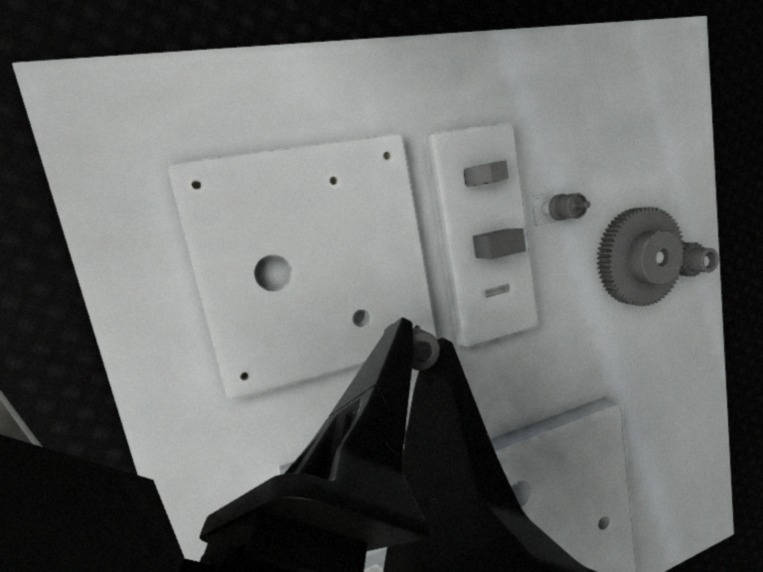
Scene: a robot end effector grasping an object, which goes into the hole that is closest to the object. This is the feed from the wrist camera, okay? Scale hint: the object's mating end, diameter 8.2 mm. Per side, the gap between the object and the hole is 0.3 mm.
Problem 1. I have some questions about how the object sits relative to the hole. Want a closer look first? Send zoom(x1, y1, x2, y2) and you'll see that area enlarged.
zoom(320, 280, 430, 390)
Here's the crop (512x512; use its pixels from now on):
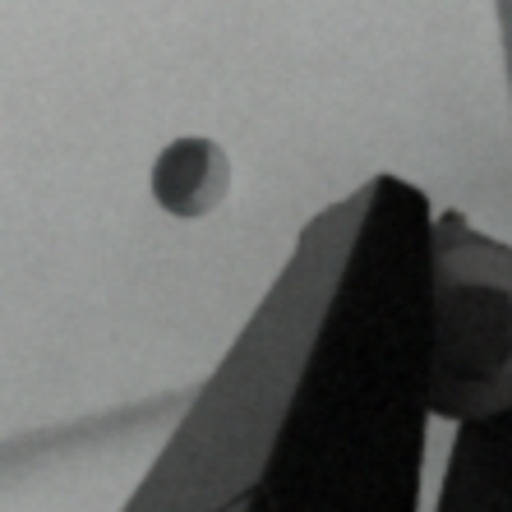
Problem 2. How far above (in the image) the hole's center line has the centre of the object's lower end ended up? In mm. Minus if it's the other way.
3.7
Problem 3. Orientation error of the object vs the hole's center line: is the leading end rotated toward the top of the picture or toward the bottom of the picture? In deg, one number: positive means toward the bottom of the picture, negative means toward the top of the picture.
-0.1
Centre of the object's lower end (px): (341, 249)
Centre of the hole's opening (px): (192, 177)
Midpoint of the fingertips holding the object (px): (450, 256)
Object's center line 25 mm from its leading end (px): (459, 322)
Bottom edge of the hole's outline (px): (192, 217)
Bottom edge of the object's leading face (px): (341, 298)
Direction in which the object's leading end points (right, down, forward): [-0.32, -0.11, 0.94]
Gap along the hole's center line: 54.9 mm
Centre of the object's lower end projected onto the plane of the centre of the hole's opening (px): (172, 144)
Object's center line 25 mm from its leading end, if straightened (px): (457, 322)
